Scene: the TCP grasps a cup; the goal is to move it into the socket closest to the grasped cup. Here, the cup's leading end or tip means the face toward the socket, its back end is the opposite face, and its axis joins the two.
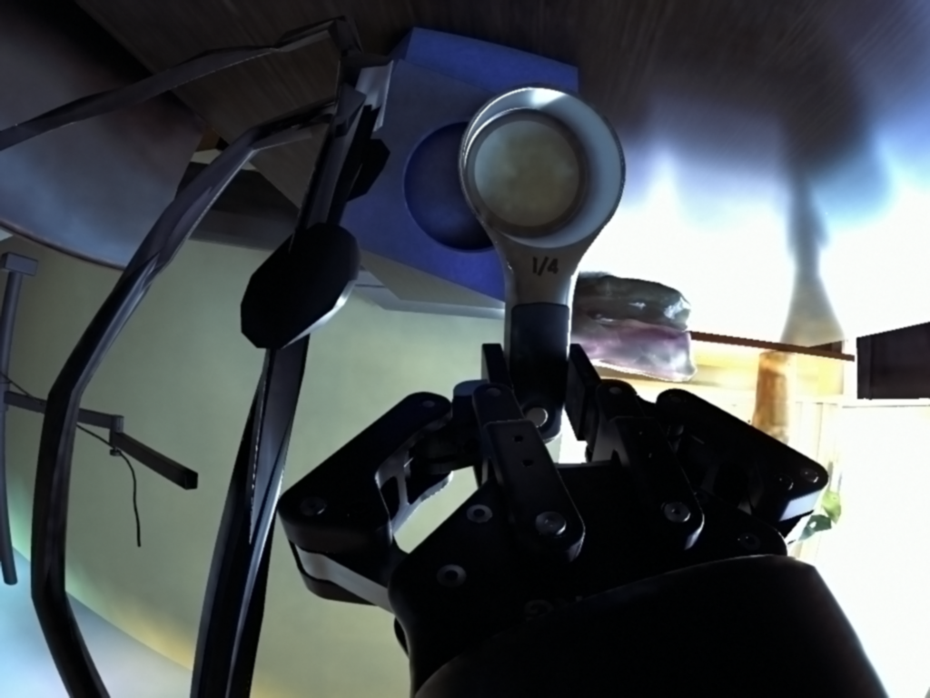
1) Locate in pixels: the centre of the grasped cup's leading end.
x=527, y=173
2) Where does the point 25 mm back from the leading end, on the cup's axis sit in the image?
x=547, y=166
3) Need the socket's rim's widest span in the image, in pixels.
139 px
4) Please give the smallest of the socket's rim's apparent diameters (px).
136 px
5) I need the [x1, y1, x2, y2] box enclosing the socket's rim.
[402, 116, 541, 252]
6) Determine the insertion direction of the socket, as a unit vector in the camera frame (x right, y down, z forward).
[-0.06, -0.33, 0.94]
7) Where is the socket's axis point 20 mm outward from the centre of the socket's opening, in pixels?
x=476, y=182
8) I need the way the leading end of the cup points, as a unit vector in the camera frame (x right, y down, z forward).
[-0.13, -0.29, 0.95]
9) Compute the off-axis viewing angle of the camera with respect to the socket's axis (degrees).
5°
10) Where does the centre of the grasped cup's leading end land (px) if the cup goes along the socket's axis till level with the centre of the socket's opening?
x=524, y=173
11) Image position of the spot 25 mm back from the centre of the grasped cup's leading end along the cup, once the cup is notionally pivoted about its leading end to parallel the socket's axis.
x=542, y=168
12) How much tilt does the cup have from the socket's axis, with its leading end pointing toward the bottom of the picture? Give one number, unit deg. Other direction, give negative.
+2
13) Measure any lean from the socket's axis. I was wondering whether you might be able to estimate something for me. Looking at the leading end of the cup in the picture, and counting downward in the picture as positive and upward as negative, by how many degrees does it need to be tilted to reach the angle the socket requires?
-2°
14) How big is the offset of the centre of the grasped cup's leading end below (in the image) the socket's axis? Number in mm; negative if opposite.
-5
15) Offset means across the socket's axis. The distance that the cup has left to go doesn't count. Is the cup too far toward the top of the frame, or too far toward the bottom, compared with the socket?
Too far toward the top
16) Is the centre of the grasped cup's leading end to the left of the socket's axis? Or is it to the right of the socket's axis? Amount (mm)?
Right, 21 mm
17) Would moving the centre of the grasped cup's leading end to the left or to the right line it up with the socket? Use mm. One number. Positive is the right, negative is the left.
-21
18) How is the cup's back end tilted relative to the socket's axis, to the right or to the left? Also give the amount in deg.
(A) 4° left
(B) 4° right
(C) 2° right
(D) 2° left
B
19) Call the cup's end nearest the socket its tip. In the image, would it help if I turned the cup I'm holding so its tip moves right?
Yes
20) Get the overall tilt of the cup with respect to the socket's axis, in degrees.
5°
